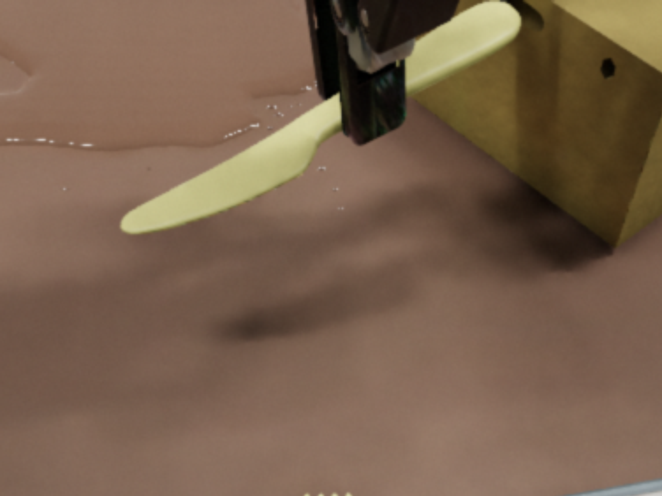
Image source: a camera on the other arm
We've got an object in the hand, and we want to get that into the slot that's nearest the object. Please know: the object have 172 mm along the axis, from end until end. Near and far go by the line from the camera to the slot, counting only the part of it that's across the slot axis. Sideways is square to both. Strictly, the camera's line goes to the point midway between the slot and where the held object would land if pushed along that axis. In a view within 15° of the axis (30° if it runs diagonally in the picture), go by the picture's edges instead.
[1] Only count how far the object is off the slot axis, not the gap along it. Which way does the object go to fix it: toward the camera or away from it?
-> Away from the camera, 1.7 mm.

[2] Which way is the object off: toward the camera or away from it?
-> Toward the camera, 1.7 mm.

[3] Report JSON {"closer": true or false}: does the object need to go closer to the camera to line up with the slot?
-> {"closer": false}

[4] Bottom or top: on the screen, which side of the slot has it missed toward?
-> top

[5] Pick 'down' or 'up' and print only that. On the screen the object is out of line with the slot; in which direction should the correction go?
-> down

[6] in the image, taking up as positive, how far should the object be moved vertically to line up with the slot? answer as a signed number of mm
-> -1.0 mm

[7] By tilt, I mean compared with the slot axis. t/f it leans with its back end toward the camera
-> false

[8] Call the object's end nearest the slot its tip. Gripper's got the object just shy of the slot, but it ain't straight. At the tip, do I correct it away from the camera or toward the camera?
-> Away

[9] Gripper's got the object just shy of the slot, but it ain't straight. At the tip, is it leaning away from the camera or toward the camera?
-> Toward
